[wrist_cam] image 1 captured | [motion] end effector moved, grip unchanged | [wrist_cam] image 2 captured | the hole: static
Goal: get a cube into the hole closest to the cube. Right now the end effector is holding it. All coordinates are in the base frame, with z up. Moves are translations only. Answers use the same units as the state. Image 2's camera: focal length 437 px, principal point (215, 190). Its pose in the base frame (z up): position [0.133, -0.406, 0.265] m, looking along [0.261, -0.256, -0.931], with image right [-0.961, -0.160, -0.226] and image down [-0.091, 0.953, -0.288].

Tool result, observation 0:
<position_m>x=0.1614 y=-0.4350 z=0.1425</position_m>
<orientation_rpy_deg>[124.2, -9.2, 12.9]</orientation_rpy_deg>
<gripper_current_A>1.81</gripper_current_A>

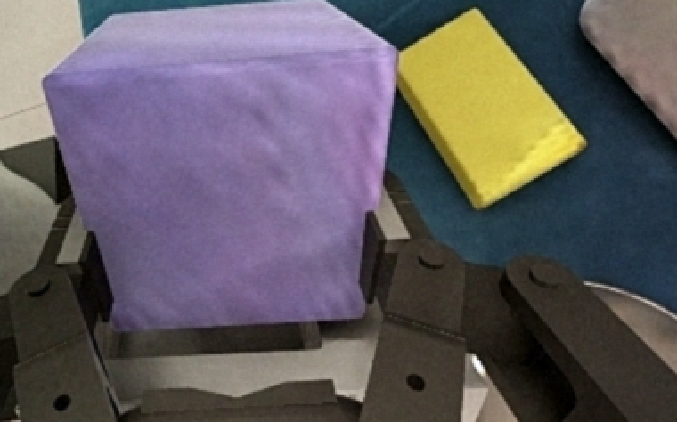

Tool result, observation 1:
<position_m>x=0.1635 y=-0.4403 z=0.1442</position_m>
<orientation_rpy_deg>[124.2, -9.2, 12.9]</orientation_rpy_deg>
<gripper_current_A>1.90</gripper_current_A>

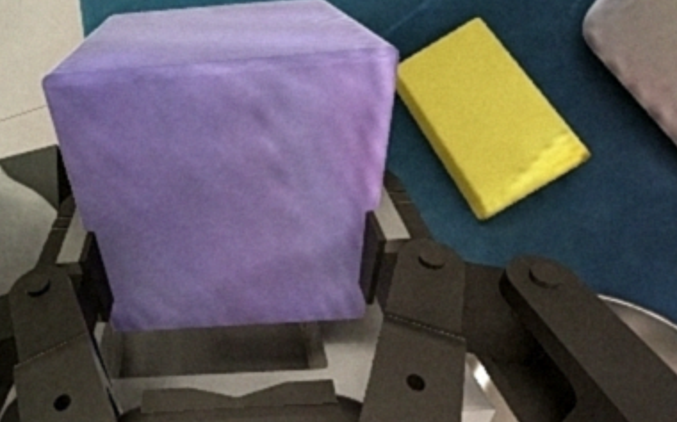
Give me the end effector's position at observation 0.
x=0.1614 y=-0.4350 z=0.1425
